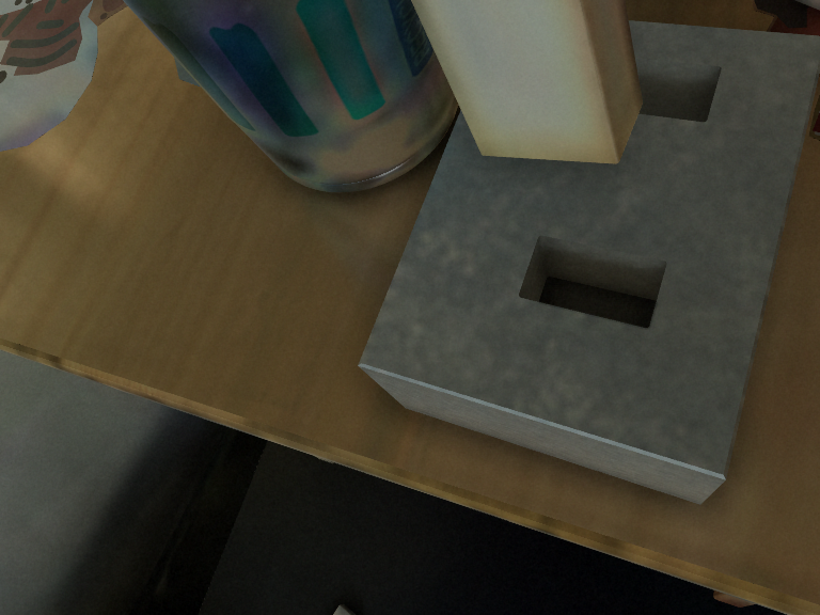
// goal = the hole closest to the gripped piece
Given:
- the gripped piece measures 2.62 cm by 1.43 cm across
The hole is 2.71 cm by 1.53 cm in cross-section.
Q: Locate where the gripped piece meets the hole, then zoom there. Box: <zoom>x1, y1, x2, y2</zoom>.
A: <zoom>290, 0, 760, 470</zoom>
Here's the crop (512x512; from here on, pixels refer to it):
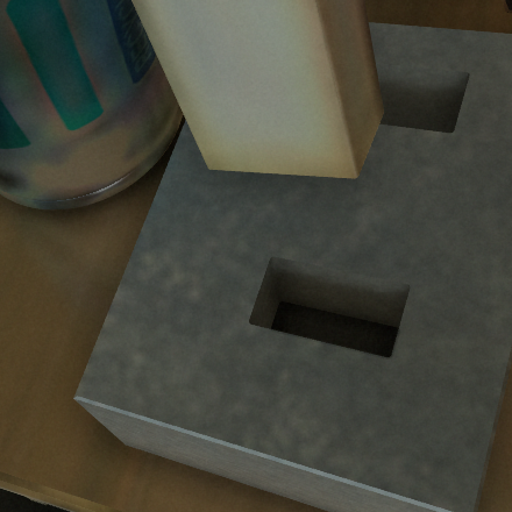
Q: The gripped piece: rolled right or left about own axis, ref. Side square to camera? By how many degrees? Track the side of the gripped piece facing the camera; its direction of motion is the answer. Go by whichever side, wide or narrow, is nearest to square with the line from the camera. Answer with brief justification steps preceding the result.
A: Across its bottom, its midline runs from [222, 140] to [372, 145]
Square to the camera, that would run from [218, 170] to [373, 113]
So it's rolled about 32° left
Final answer: 32° left
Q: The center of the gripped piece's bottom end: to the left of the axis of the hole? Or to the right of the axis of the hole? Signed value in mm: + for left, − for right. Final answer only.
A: 3.4
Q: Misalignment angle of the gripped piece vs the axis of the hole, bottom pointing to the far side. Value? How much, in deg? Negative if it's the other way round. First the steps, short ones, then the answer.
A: If it were straight, the gripped piece would be seen about 36° from end-on
It's seen about 47° from end-on
Its back end leans 47 - 36 = 11° to the far side, so its bottom points to the near side
Final answer: -11
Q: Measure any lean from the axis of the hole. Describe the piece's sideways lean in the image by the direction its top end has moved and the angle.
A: Left, 8°
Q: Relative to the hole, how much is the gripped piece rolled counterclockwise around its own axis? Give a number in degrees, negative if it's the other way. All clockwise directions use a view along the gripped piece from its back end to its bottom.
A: -2
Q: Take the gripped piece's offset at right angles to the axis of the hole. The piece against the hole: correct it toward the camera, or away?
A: toward the camera
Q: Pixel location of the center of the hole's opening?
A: [327, 304]
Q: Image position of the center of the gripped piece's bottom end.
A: [293, 142]
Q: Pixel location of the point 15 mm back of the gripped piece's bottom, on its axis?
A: [270, 71]
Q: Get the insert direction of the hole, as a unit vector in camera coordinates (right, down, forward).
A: [0.26, 0.37, 0.89]
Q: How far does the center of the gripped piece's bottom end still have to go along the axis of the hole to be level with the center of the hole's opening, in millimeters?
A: 29.8 mm
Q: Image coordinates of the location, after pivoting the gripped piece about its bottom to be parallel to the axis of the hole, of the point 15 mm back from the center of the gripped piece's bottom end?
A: [286, 81]
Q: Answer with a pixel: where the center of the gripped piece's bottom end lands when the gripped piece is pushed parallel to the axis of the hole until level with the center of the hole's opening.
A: [303, 232]
